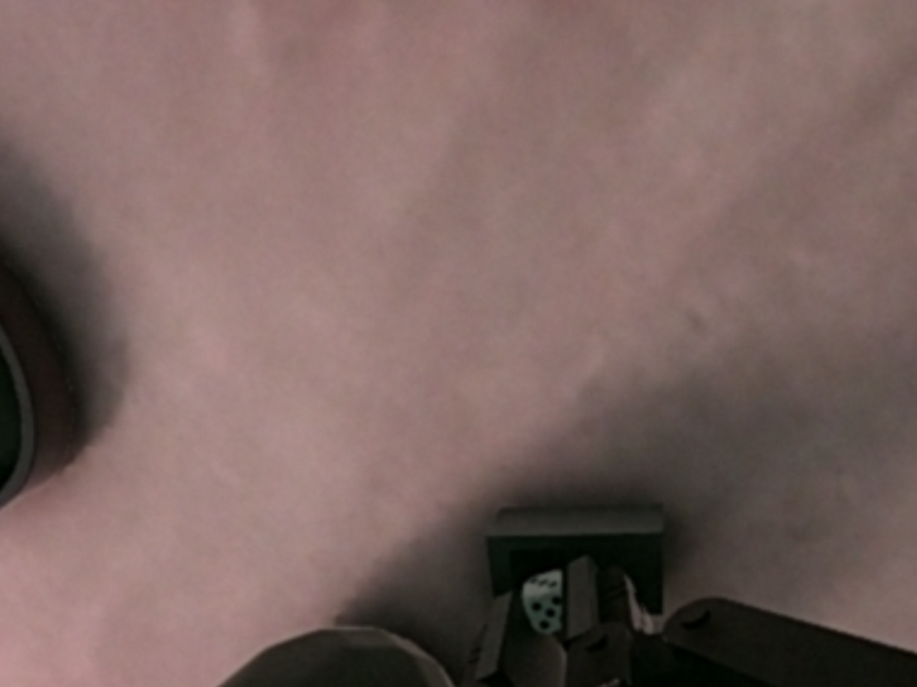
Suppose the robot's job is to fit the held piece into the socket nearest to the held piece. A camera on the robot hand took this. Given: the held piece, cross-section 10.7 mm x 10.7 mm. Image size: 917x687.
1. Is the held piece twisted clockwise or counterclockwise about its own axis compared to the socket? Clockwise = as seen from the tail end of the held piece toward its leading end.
counterclockwise

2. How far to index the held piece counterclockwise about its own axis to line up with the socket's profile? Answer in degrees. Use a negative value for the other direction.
-15

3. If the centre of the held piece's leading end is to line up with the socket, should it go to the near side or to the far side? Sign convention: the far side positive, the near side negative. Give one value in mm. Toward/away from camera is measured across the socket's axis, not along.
-0.9

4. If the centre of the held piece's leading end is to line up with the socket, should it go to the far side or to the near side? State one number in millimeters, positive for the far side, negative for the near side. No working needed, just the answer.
-0.9

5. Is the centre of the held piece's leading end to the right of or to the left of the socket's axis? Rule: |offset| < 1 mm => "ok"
right

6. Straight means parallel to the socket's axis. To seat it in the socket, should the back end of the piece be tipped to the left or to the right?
left

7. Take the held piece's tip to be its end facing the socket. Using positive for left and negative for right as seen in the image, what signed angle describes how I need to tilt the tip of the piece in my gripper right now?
-6°

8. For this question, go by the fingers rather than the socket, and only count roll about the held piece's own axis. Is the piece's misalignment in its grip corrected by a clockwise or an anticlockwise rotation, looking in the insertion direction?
Anticlockwise
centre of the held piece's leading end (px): (551, 590)
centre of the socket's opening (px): (538, 574)
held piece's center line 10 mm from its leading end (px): (550, 611)
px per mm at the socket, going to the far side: 3.6
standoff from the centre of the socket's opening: 3.9 mm
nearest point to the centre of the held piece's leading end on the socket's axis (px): (536, 582)
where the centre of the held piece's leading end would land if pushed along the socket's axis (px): (554, 583)
